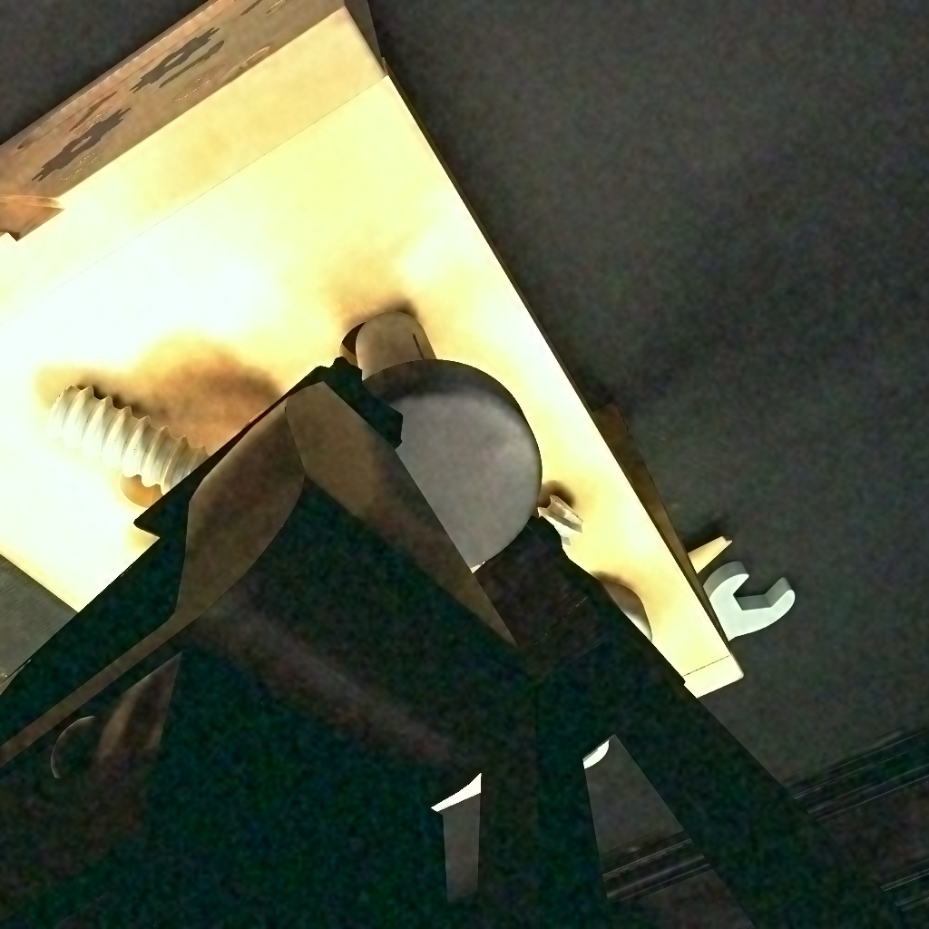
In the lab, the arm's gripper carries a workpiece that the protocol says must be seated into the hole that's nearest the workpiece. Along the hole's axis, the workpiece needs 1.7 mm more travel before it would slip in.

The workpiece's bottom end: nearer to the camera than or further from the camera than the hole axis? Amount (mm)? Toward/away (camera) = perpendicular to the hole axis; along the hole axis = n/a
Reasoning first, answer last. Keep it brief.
Leading end at x=391, y=344, hole at x=379, y=355
Gap along the axis ≈ 1.7 mm
Pushed straight in, it lands at x=390, y=340
Its miss has a component of 14.1 px nearer to the camera
Scale that way ≈ 4.4 px/mm
Offset = 14.1 / 4.4 = 3.2 mm
=> nearer, 3.2 mm
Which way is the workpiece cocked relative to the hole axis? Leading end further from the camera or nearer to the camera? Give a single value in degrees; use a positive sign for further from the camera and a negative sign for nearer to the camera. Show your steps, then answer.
Leading end at x=391, y=344
50 mm back along its center line: x=430, y=473
If it were straight, that would be at x=415, y=512
The difference has a component of 34.3 px nearer to the camera
At about 5.11 px/mm, that's 34.3 / 5.11 = 6.7 mm
Its tail end leans asin(6.7 / 50) = 8° that way, so its leading end points further from the camera
=> +8
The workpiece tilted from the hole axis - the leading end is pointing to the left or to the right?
left
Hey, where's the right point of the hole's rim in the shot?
x=420, y=351
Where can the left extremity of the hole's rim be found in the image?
x=338, y=360
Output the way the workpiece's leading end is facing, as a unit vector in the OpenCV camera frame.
[-0.18, -0.49, 0.85]
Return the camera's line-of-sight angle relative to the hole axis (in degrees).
31 deg
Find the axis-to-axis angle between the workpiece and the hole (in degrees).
8 deg
